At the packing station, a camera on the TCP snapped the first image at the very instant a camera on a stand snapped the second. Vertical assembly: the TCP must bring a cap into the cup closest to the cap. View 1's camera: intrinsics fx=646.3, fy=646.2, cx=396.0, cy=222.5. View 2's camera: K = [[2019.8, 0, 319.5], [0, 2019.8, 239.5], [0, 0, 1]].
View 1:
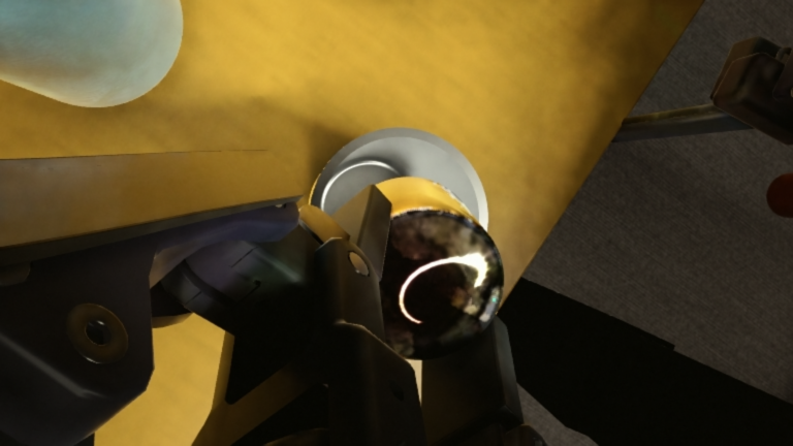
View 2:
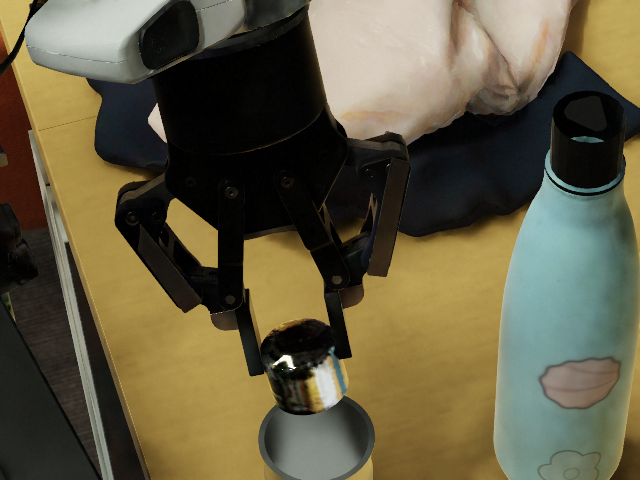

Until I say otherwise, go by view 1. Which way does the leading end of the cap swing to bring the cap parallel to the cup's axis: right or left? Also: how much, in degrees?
left, 2°

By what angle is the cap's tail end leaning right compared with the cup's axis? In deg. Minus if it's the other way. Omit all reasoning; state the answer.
-2

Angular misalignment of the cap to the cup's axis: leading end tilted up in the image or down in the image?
up

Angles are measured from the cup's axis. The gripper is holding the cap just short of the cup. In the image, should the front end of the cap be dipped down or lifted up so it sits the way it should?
down

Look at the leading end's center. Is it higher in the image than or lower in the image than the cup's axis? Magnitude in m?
lower, 0.0050 m

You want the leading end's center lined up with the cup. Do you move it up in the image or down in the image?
up

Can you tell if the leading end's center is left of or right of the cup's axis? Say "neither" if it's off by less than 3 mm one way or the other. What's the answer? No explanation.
left

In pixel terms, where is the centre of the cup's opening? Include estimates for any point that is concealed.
[400, 218]

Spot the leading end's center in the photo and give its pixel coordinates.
[406, 244]

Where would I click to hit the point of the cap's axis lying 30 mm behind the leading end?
[424, 291]

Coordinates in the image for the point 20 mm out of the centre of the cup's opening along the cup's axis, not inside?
[411, 222]

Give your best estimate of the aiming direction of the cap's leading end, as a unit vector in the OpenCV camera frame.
[-0.12, -0.32, 0.94]

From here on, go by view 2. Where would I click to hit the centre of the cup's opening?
[316, 438]

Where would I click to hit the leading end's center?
[310, 388]

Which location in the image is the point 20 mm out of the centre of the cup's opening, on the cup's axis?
[315, 414]

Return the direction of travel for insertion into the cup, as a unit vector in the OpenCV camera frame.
[0.03, 0.65, 0.76]

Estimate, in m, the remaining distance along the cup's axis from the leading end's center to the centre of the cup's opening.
0.0327 m

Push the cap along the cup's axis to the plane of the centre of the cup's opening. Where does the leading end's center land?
[313, 428]

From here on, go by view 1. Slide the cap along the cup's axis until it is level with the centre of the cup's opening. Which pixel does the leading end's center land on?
[387, 234]

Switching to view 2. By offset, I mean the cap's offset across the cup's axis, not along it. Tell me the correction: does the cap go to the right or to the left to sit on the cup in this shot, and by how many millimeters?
To the right, 1.3 millimeters

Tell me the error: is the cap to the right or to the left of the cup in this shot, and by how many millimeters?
To the left, 1.3 millimeters
